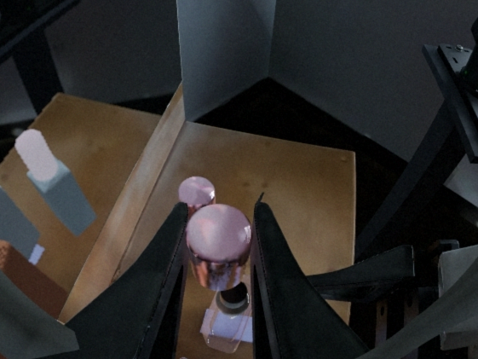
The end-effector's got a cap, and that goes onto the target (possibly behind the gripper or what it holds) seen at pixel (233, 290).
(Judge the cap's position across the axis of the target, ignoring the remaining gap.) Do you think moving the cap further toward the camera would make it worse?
No

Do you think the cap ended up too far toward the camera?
No

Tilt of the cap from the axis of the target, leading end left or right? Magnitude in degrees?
0 deg
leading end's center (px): (219, 266)
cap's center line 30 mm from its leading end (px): (219, 231)
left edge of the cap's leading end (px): (192, 263)
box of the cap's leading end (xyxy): [192, 242, 246, 291]
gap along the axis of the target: 26.2 mm
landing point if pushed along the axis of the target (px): (219, 286)
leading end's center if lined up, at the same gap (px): (236, 271)
